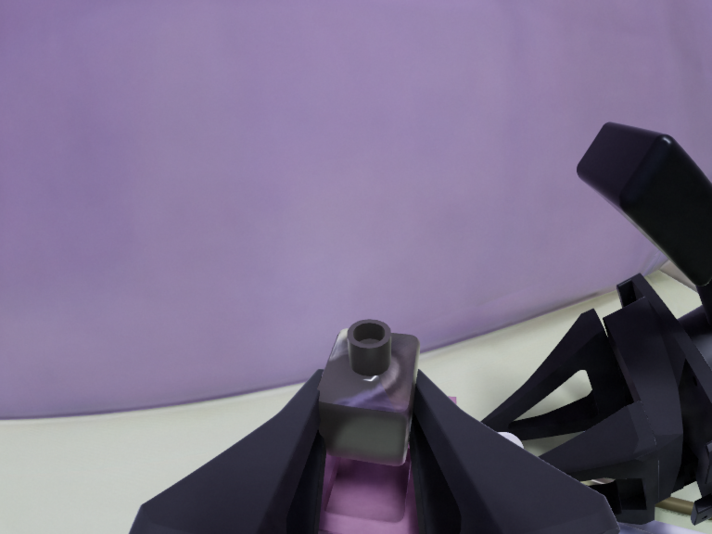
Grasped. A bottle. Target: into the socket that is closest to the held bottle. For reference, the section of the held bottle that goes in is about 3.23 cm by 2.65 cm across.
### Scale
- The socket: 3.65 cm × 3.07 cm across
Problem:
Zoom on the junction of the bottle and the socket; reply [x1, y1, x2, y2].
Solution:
[140, 214, 460, 534]
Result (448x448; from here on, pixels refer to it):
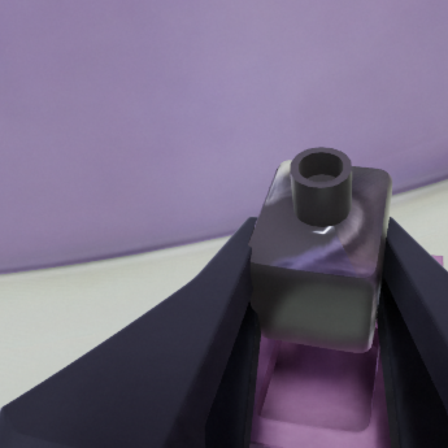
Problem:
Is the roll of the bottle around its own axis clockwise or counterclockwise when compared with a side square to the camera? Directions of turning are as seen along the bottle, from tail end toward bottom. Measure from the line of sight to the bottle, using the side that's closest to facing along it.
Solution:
clockwise
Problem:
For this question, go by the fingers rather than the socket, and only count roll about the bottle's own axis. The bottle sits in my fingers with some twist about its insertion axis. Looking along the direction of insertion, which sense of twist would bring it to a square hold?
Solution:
Counterclockwise
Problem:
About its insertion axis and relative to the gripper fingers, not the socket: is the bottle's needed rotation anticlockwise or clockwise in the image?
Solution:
anticlockwise
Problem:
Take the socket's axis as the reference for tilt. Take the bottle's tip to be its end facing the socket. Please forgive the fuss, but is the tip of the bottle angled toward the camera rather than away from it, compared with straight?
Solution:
No
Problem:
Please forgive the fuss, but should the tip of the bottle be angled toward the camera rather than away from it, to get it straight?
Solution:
Yes
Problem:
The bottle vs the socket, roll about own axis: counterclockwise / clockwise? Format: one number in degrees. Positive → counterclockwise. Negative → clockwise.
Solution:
-1
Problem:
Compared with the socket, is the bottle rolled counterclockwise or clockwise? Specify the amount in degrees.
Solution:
clockwise, 1°
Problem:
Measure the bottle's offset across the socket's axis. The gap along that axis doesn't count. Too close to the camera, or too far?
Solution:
Too far.
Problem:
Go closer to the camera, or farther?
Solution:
Closer.
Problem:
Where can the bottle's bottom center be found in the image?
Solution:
(325,293)
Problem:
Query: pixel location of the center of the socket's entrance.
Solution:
(322,371)
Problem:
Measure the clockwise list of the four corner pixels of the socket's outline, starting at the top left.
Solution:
(283,314), (382,327), (368,434), (252,415)
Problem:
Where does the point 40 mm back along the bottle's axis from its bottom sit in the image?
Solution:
(328,174)
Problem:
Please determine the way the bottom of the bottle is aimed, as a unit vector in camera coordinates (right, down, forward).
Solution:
[0.01, 0.86, 0.52]
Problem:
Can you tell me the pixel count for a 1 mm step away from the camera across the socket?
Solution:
2.9
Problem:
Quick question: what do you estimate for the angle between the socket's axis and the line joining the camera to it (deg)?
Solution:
29°
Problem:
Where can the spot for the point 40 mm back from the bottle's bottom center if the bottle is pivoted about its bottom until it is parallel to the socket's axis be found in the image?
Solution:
(329,164)
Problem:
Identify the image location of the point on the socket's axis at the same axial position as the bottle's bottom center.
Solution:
(325,307)
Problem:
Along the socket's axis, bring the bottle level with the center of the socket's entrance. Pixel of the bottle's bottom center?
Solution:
(322,359)
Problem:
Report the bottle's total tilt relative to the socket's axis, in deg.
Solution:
4°
